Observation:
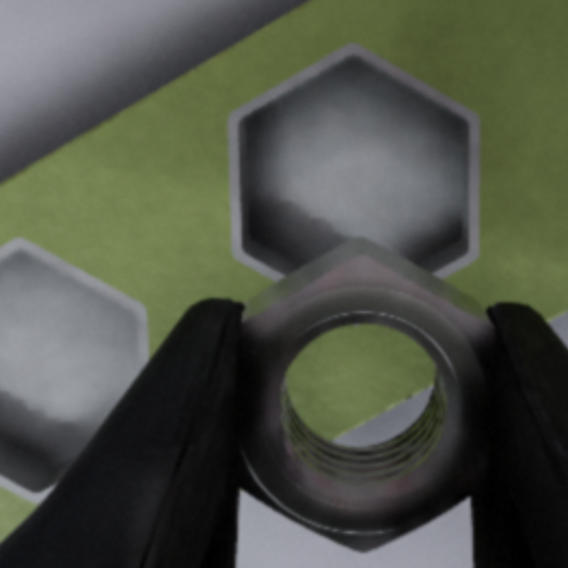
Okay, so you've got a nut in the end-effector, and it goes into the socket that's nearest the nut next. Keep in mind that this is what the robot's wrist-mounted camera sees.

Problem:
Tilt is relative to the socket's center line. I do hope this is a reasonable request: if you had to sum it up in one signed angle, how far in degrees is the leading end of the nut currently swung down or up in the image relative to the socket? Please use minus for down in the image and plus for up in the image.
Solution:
-5°
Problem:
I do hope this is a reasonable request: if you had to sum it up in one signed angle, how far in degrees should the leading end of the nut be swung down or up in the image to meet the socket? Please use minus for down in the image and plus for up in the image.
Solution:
+5°
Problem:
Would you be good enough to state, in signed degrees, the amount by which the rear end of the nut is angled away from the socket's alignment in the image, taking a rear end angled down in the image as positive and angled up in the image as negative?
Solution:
-5°
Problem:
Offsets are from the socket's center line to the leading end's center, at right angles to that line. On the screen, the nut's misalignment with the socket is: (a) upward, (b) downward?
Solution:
(b) downward
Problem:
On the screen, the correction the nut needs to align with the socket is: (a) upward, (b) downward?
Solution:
(a) upward
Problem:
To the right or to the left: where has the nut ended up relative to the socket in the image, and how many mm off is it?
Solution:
To the right, 0.7 mm
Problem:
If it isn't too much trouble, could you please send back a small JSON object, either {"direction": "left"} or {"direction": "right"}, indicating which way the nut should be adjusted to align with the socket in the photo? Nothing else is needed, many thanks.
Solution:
{"direction": "left"}
